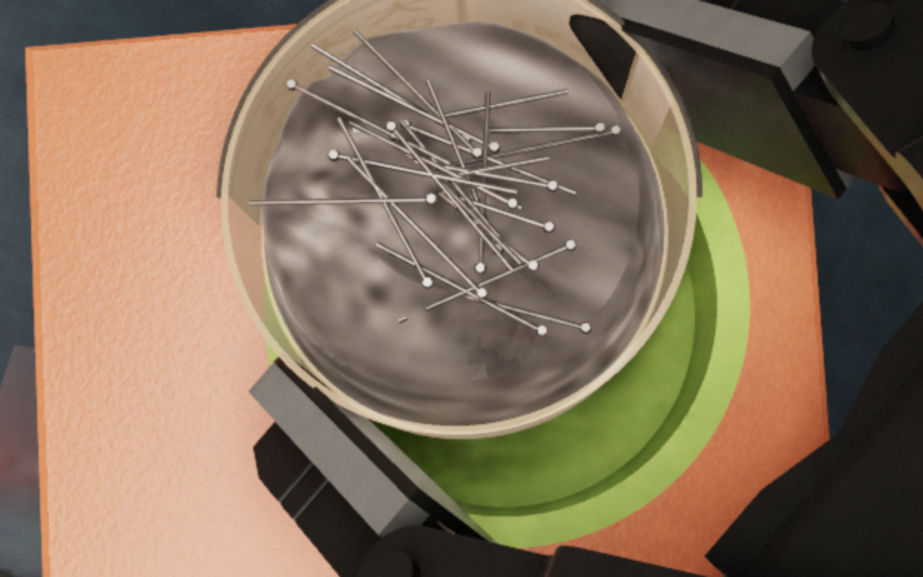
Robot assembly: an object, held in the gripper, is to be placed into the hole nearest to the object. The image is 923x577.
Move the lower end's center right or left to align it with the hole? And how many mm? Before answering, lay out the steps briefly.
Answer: Lower end at [461, 234], hole at [501, 303]
Gap along the axis ≈ 4.7 mm
Pushed straight in, it lands at [462, 239]
Its miss has a component of 38.6 px left
Scale that way ≈ 6.87 px/mm
Offset = 38.6 / 6.87 = 5.6 mm
Answer: right, 5.6 mm
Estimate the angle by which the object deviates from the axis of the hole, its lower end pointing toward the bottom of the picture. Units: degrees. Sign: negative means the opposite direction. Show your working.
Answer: Lower end at [461, 234]
30 mm back along its center line: [451, 185]
If it were straight, that would be at [452, 194]
The difference has a component of 9.1 px toward the top of the picture
At about 8.43 px/mm, that's 9.1 / 8.43 = 1.1 mm
Its tail end leans asin(1.1 / 30) = 2° that way, so its lower end points toward the bottom of the picture
Answer: +2
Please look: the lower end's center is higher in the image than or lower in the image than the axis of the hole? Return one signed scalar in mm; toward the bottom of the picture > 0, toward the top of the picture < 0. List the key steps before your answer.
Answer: Lower end at [461, 234], hole at [501, 303]
Gap along the axis ≈ 4.7 mm
Pushed straight in, it lands at [462, 239]
Its miss has a component of 64.9 px toward the top of the picture
Scale that way ≈ 6.81 px/mm
Offset = 64.9 / 6.81 = 9.5 mm
Answer: -9.5
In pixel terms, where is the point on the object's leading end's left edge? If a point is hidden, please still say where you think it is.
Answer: [260, 237]
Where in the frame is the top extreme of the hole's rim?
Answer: [500, 95]
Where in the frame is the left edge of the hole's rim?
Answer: [292, 305]
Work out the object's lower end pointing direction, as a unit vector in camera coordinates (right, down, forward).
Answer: [0.10, 0.09, 0.99]
